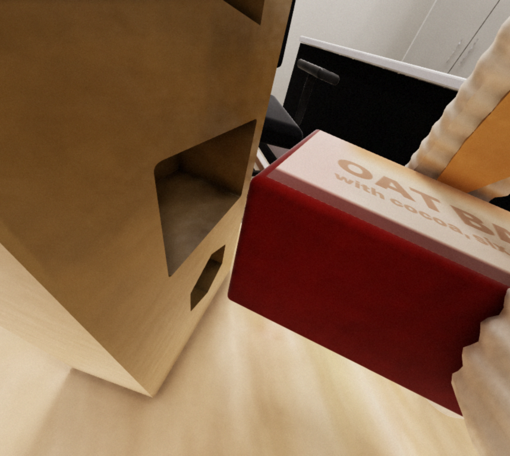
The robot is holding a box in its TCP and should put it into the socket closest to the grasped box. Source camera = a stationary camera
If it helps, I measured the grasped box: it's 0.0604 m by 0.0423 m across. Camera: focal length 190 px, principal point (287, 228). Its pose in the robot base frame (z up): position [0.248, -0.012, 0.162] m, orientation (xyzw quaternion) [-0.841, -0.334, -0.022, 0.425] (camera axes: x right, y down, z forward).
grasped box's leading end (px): (277, 200)
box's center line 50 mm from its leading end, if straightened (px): (402, 253)

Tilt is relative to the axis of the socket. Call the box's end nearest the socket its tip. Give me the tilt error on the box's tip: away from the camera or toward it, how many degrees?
Away from the camera, 6°

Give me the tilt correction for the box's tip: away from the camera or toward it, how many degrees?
Toward the camera, 6°

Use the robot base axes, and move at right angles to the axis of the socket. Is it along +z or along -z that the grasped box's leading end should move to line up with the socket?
-z

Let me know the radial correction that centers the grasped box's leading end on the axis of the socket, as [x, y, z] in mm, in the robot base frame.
[-1.4, 3.6, -8.0]

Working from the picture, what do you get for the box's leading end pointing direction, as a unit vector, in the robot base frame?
[-0.96, -0.27, -0.03]

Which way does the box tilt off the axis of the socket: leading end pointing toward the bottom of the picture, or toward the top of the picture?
up
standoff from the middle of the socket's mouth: 23.7 mm
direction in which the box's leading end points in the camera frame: [-0.90, -0.42, 0.06]

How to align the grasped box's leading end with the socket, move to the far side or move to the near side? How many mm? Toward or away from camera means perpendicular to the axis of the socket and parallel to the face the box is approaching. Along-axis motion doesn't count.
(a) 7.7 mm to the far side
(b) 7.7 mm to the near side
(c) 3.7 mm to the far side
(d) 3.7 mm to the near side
a

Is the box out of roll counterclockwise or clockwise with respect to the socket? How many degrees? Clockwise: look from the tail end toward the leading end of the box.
clockwise, 1 degree

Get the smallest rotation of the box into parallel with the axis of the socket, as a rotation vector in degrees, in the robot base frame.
[-1, 2, 6]
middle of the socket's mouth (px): (218, 188)
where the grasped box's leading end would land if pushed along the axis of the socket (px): (215, 174)
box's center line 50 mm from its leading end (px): (408, 260)
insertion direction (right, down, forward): [-0.92, -0.39, -0.04]
